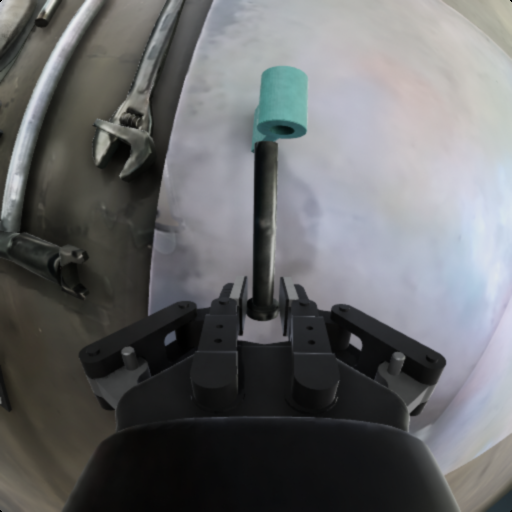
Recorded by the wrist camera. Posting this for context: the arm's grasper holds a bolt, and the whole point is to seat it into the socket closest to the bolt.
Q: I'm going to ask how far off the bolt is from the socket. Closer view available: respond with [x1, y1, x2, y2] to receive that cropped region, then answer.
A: [180, 80, 340, 240]
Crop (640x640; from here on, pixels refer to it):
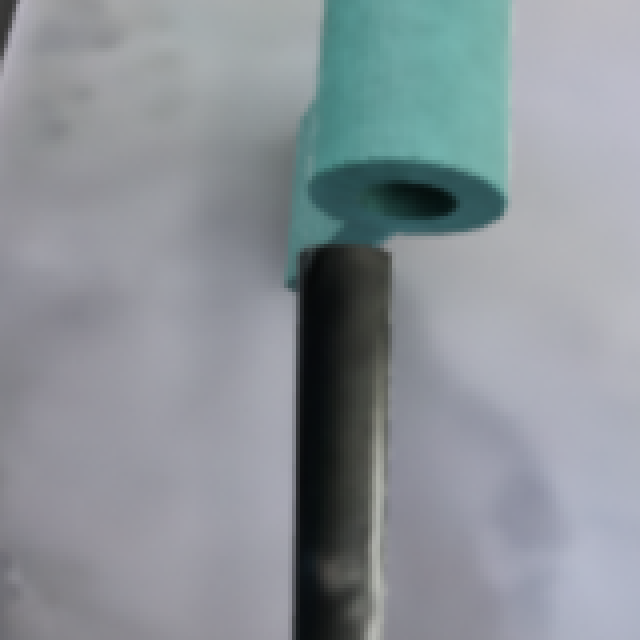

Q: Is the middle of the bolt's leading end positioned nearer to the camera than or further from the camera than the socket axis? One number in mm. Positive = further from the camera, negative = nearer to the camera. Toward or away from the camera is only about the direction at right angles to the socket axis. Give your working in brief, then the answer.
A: Leading end at (345, 250), socket at (407, 201)
Gap along the axis ≈ 10.9 mm
Pushed straight in, it lands at (350, 182)
Its miss has a component of 14.5 px nearer to the camera
Scale that way ≈ 2.55 px/mm
Offset = 14.5 / 2.55 = 5.7 mm
Final answer: -5.7

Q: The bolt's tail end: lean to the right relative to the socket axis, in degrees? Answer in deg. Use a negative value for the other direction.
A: 3

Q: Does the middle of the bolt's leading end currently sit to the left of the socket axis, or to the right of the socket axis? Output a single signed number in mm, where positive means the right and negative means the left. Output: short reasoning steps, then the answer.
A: Leading end at (345, 250), socket at (407, 201)
Gap along the axis ≈ 10.9 mm
Pushed straight in, it lands at (350, 182)
Its miss has a component of 58.7 px to the left
Scale that way ≈ 6.87 px/mm
Offset = 58.7 / 6.87 = 8.5 mm
Final answer: -8.5

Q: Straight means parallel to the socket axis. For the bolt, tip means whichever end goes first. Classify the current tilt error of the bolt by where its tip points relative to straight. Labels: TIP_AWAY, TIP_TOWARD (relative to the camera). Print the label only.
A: TIP_TOWARD

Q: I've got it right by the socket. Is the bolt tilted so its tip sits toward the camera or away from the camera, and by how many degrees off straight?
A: Tip toward the camera, 10°
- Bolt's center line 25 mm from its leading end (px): (342, 423)
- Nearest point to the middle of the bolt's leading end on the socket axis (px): (403, 267)
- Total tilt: 10°
